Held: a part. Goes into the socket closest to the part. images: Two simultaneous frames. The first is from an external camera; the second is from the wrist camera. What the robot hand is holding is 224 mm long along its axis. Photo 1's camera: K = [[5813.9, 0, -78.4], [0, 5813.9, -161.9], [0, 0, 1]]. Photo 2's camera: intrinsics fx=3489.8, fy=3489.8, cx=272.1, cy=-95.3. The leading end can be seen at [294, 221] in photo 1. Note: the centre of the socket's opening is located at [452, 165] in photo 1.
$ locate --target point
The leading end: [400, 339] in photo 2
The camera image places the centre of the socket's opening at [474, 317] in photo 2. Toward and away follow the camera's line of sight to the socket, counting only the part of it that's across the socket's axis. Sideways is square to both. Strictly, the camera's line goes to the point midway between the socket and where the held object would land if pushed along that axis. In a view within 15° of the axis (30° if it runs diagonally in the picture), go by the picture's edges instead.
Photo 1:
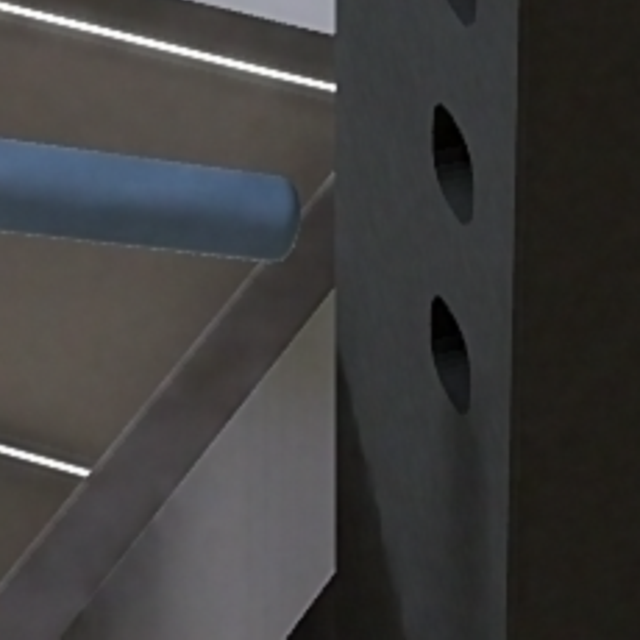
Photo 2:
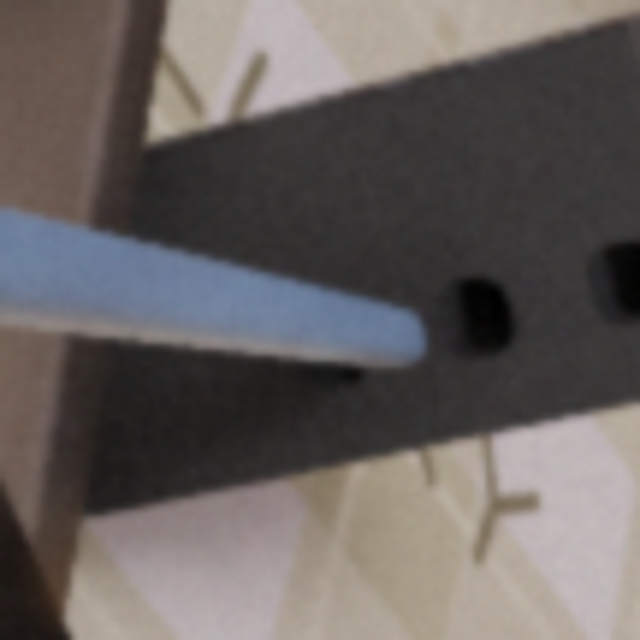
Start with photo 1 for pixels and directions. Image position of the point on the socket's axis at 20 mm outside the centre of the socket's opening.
[147, 230]
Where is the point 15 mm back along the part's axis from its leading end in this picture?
[60, 192]
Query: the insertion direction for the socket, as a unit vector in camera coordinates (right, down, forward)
[0.96, -0.19, 0.22]
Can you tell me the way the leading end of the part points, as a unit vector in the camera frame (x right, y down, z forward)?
[0.98, 0.13, 0.18]
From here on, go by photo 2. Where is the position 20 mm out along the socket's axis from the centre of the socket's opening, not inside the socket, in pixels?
[376, 366]
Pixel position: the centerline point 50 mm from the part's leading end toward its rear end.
[227, 307]
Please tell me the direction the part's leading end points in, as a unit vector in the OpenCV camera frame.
[0.29, 0.16, 0.94]
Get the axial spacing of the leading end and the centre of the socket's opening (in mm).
10.1 mm
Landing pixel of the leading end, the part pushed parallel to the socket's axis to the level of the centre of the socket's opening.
[449, 315]
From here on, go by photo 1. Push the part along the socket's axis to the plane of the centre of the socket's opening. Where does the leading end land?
[448, 188]
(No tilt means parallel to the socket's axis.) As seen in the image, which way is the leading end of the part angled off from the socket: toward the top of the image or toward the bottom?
bottom
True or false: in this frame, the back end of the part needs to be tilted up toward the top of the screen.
False
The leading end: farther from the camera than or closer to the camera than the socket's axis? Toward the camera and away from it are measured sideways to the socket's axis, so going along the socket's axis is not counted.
Farther
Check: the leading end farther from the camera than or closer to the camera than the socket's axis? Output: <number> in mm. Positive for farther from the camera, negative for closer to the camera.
2.0
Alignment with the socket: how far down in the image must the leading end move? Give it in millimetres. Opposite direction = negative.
-1.4
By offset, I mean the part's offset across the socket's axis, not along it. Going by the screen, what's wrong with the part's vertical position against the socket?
It's low
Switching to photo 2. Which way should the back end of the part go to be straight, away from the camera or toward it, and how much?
Away from the camera, 16 degrees.
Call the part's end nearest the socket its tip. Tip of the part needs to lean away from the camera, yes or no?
No
